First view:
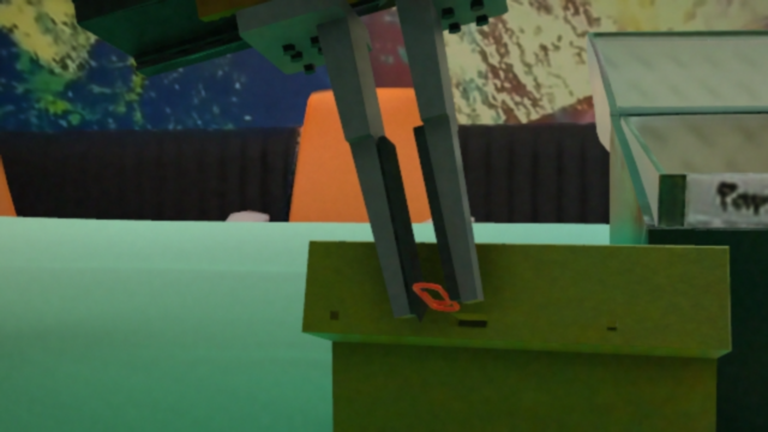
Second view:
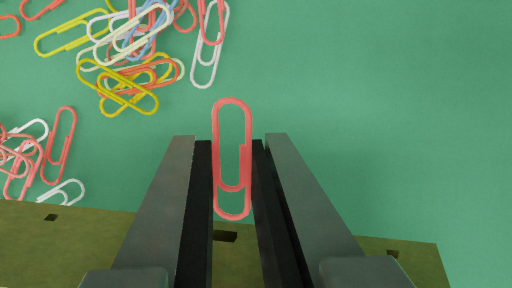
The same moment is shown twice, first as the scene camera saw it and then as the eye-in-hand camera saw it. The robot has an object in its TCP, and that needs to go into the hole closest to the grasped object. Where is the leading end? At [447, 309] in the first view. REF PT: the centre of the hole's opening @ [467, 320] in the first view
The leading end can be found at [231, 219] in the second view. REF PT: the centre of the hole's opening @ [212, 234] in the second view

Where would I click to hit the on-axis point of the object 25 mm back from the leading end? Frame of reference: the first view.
[428, 287]
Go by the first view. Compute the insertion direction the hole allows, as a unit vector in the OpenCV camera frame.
[0.24, 0.22, 0.95]
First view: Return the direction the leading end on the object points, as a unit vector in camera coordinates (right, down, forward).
[0.25, 0.31, 0.92]
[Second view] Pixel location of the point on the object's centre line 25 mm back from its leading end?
[229, 110]
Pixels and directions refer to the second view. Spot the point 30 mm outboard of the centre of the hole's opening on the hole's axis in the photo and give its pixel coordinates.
[206, 104]
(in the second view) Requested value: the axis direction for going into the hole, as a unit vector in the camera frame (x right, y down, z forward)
[-0.01, 0.90, 0.44]
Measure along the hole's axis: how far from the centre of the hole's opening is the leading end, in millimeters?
5.9 mm
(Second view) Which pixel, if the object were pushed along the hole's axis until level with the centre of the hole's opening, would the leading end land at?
[231, 242]
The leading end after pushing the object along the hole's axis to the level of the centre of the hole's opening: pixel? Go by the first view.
[451, 312]
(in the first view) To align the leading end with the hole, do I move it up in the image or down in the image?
down
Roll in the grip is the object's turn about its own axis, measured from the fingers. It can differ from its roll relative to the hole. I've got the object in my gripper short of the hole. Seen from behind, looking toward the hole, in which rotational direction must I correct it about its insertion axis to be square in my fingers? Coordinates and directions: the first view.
Counter-clockwise
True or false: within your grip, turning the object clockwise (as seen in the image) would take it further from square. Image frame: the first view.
True
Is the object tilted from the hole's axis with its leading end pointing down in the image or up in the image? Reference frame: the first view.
down
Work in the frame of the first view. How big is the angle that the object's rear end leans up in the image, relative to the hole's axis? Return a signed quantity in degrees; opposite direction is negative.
5.2
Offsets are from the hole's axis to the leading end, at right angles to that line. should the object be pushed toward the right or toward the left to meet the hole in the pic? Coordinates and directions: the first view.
toward the right
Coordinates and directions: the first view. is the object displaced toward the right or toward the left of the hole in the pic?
toward the left
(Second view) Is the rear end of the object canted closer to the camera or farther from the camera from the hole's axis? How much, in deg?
closer, 5.3°
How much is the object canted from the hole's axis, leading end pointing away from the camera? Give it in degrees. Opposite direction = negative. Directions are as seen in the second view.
5.3
